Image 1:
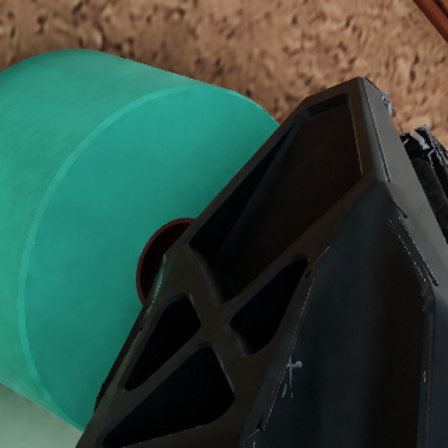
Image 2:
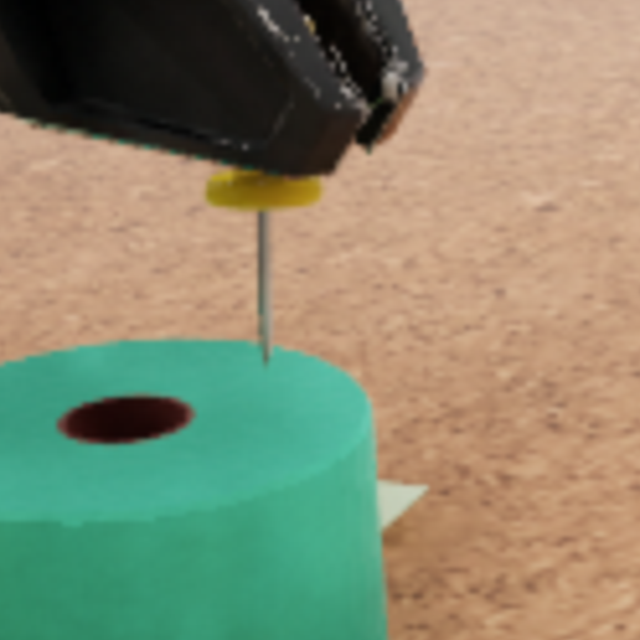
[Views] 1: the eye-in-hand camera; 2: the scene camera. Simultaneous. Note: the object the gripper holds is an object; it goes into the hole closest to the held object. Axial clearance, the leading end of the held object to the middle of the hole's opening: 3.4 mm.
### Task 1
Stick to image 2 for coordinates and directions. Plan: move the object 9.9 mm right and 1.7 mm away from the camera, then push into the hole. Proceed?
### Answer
Not yet. That move goes the wrong way. Tilt the object's rear end 3.7 deg left and 9.2 deg toward the camera, pivoting on its leading end. Shift the object 9.9 mm left and 1.7 mm away from the camera. Then push it straight in.
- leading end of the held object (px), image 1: (224, 170)
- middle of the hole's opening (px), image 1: (177, 268)
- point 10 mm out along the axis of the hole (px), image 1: (249, 300)
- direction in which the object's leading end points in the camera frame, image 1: [-0.48, -0.15, 0.86]
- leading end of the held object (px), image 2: (266, 368)
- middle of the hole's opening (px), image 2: (125, 419)
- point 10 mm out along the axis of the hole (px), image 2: (112, 281)
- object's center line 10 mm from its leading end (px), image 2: (264, 221)
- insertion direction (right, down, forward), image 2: [0.09, 0.94, 0.33]
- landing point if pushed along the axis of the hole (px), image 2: (270, 414)
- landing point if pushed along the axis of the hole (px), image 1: (200, 161)
